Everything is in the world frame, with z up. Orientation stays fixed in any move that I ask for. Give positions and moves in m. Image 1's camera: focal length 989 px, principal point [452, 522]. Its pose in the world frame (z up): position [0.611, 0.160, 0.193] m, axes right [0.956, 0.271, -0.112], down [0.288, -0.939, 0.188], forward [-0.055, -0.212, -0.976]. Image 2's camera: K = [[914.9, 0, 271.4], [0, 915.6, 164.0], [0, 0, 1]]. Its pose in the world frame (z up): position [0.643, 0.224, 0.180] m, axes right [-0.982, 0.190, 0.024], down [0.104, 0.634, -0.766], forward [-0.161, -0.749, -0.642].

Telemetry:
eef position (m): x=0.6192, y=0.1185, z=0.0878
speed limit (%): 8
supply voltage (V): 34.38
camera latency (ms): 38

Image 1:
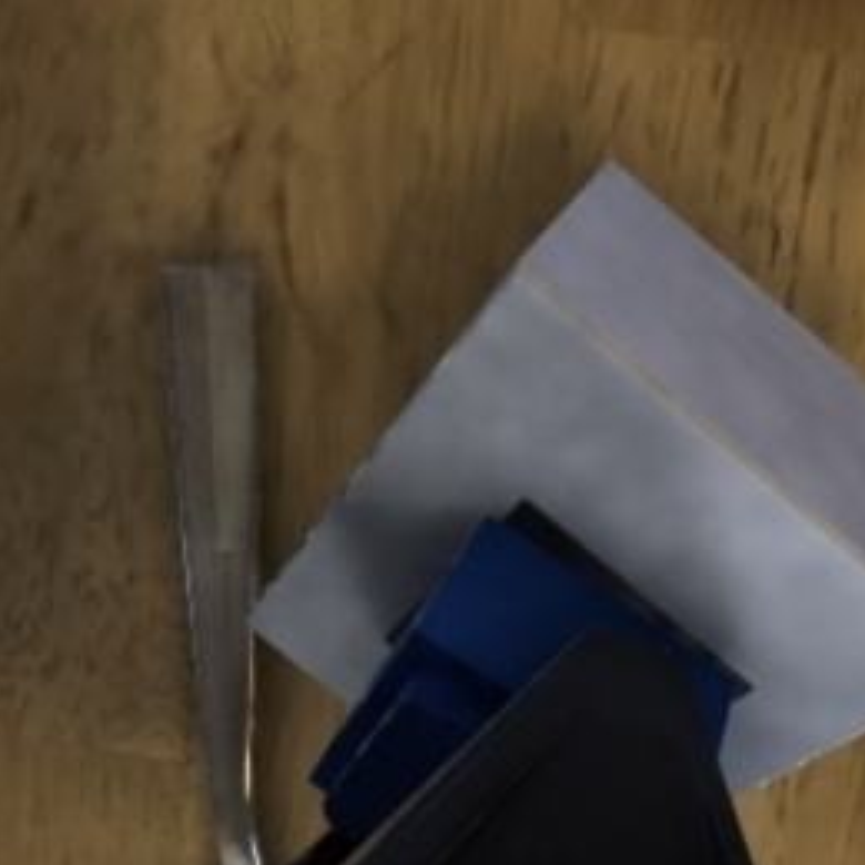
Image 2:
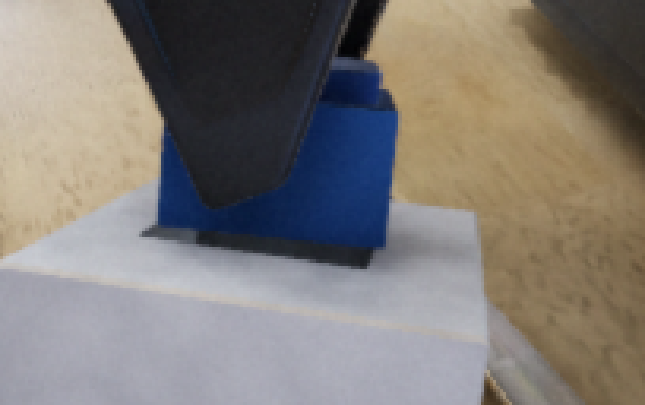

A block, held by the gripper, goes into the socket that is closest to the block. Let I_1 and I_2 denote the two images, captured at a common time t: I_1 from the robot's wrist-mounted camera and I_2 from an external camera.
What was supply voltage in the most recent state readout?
34.38 V
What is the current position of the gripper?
x=0.6192, y=0.1185, z=0.0878
